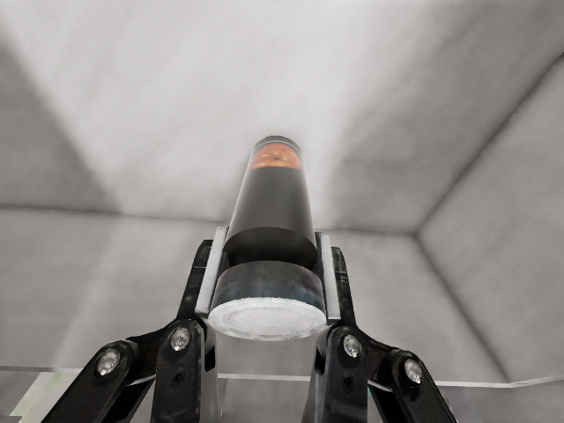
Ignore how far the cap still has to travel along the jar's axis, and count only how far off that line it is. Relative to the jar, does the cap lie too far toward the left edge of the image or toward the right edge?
It lies too far toward the right edge.

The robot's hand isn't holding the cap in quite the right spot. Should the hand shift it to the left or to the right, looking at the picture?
It should shift it to the left.

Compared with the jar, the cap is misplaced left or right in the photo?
Right

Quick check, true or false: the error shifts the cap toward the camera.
False

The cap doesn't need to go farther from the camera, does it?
No, it doesn't.

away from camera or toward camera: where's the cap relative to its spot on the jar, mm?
away from camera, 3.4 mm
